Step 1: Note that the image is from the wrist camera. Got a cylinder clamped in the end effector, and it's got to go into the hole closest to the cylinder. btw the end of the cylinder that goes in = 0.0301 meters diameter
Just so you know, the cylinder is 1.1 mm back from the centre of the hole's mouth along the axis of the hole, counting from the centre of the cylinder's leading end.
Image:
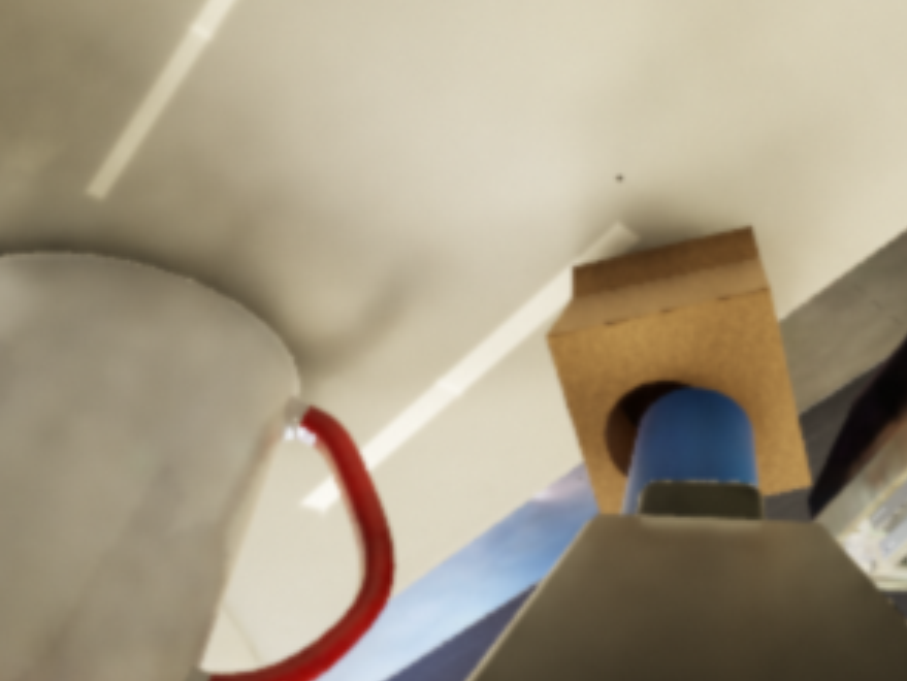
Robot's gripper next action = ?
Tilt the cylinder's rear end 4 deg nearer to the camera, pivoting on its leading end. Shift the cylinder 8 mm to the left. Then push it straight in.

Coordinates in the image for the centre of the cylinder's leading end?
(696, 439)

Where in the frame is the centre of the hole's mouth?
(666, 436)

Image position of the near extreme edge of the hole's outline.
(670, 380)

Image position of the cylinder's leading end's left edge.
(637, 435)

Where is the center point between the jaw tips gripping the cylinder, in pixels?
(699, 567)

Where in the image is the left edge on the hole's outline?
(604, 433)

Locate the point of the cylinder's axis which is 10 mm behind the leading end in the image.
(694, 460)

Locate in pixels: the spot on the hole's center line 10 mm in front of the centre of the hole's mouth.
(663, 455)

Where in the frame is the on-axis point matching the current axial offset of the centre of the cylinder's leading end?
(665, 438)

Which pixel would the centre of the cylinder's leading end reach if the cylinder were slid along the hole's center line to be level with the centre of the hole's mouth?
(696, 437)
